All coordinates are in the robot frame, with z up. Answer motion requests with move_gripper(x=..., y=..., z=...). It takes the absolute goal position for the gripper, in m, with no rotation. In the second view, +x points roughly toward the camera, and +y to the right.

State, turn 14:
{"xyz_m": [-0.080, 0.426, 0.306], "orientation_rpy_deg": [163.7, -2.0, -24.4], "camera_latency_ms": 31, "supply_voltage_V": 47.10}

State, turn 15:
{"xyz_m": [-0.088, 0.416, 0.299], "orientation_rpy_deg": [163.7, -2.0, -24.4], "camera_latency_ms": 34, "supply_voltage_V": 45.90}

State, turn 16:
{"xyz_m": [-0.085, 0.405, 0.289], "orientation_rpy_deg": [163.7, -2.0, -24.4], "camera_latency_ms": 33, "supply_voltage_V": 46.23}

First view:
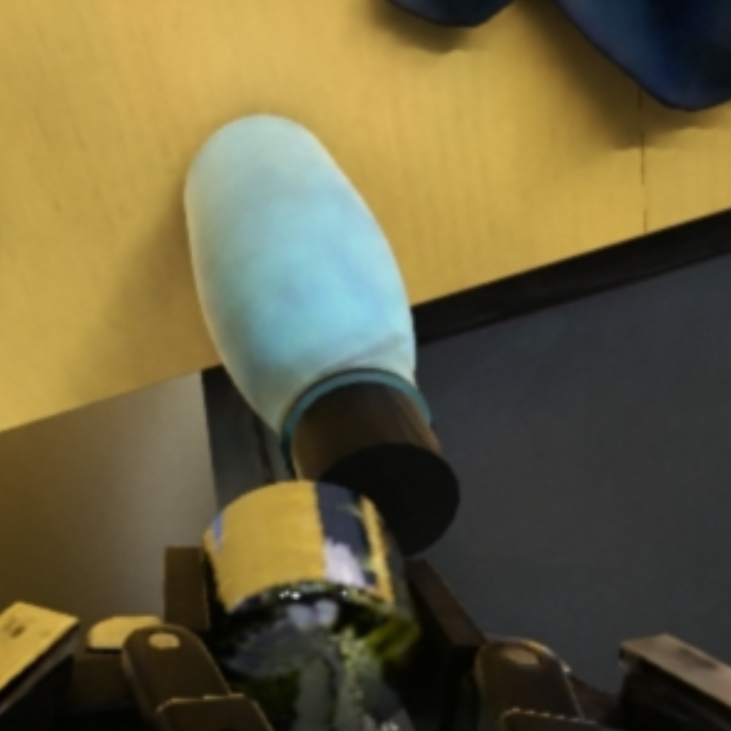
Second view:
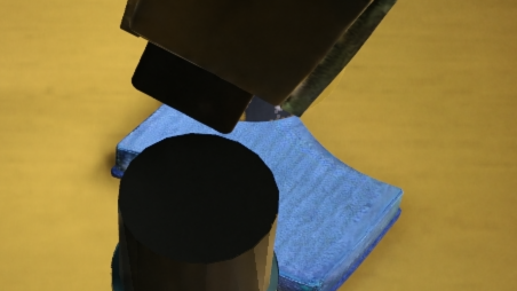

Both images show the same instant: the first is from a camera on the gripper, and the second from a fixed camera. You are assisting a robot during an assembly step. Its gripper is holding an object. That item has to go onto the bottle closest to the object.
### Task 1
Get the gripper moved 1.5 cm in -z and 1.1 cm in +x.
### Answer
move_gripper(x=-0.074, y=0.405, z=0.274)

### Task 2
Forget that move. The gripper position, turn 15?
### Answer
[-0.088, 0.416, 0.299]

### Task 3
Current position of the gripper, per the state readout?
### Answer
[-0.085, 0.405, 0.289]

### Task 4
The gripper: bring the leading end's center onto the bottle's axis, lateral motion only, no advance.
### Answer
move_gripper(x=-0.065, y=0.394, z=0.289)
